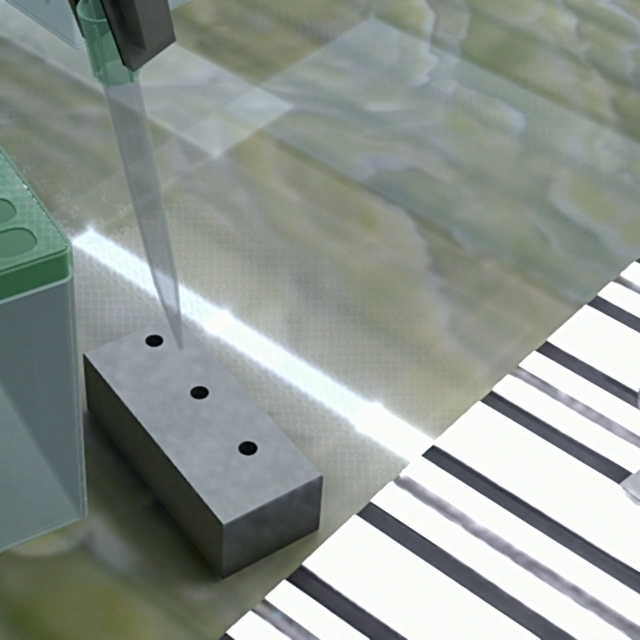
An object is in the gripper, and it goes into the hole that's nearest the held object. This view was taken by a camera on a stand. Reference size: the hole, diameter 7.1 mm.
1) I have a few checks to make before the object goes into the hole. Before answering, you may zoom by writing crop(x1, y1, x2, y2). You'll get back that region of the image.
crop(100, 260, 280, 440)
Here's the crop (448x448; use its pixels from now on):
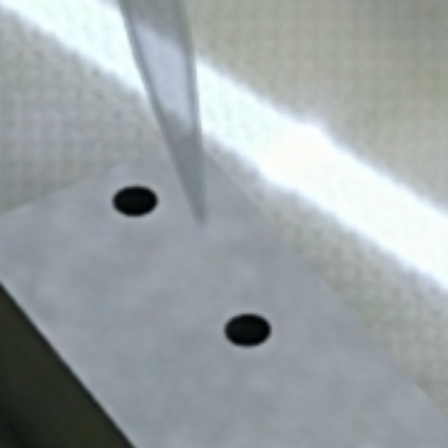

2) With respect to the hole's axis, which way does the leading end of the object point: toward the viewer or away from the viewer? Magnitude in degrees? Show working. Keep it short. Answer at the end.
Leading end at (202, 222)
30 mm back along its center line: (170, 83)
If it were straight, that would be at (199, 67)
The difference has a component of 12.8 px toward the viewer
At about 4.81 px/mm, that's 12.8 / 4.81 = 2.7 mm
Its rear end leans asin(2.7 / 30) = 5° that way, so its leading end points away from the viewer
=> 5 degrees away

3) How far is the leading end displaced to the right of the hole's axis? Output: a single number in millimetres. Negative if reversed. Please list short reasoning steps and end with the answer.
Leading end at (202, 222), hole at (247, 330)
Gap along the axis ≈ 25.9 mm
Pushed straight in, it lands at (205, 346)
Its miss has a component of 42.8 px to the left
Scale that way ≈ 6.7 px/mm
Offset = 42.8 / 6.7 = 6.4 mm
=> -6.4

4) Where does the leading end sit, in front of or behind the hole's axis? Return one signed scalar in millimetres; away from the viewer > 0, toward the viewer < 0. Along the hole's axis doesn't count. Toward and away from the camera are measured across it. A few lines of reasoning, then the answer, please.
Leading end at (202, 222), hole at (247, 330)
Gap along the axis ≈ 25.9 mm
Pushed straight in, it lands at (205, 346)
Its miss has a component of 15.9 px toward the viewer
Scale that way ≈ 4.81 px/mm
Offset = 15.9 / 4.81 = 3.3 mm
=> -3.3

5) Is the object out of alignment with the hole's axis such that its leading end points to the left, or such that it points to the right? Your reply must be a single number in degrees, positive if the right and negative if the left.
+8
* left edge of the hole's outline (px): (223, 330)
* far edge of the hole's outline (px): (247, 313)
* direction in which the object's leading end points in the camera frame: [0.08, 0.66, 0.75]
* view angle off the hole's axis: 44 degrees
